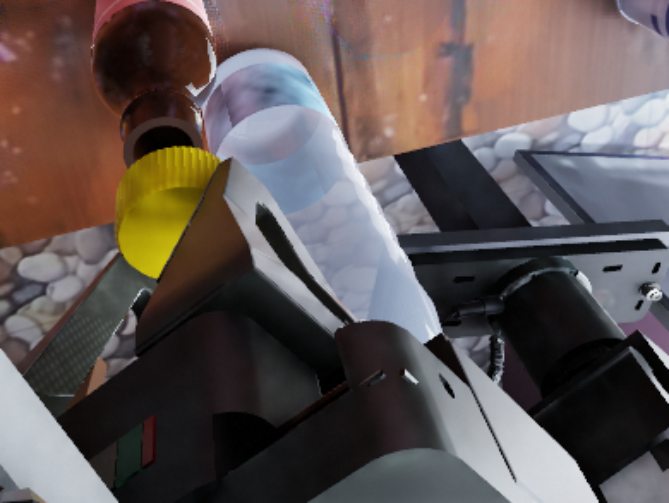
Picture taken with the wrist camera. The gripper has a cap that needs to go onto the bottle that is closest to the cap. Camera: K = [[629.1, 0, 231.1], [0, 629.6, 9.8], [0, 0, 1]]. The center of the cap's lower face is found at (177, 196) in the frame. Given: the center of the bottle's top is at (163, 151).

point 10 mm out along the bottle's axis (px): (165, 171)
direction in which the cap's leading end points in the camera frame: [-0.13, -0.40, 0.91]
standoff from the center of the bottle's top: 33.5 mm
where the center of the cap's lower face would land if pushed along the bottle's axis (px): (168, 123)

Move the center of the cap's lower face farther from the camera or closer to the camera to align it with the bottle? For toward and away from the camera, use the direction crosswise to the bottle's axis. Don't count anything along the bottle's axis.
farther

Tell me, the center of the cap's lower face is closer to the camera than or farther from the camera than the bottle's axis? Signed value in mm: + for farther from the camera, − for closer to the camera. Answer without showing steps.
-10.1

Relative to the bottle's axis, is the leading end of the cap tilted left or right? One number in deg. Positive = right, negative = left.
2
